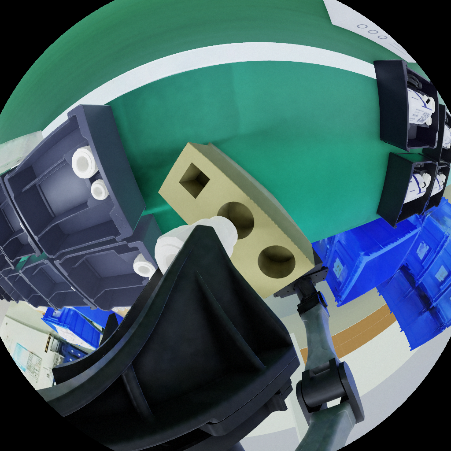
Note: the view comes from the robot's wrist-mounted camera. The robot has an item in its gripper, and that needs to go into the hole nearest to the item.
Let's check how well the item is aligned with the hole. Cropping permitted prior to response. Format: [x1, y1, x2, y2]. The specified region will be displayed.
[190, 190, 290, 290]
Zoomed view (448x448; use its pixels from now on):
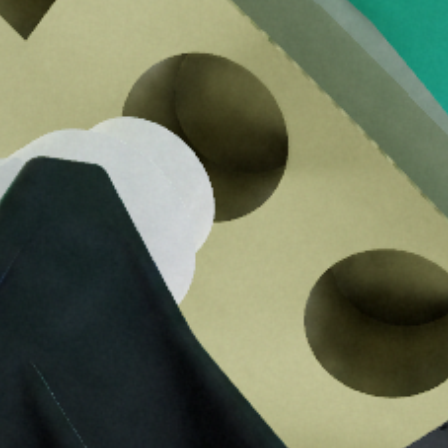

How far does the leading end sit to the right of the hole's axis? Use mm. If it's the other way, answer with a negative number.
-2

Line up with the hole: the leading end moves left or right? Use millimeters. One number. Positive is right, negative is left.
2

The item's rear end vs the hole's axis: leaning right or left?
Left

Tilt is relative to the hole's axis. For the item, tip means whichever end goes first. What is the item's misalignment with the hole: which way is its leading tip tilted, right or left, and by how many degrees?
Right, 5 degrees

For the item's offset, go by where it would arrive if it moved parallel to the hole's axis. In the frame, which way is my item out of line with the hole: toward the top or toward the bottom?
bottom

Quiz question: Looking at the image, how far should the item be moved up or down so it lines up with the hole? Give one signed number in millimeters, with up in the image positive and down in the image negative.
+2 mm

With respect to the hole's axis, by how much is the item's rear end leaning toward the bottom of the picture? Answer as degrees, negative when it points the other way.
5
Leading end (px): (141, 191)
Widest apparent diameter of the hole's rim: 177 px
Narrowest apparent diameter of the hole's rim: 159 px
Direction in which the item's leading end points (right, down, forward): [0.45, -0.37, 0.81]
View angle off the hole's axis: 26°
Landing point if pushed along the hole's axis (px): (193, 146)
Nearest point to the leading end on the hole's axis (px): (150, 184)
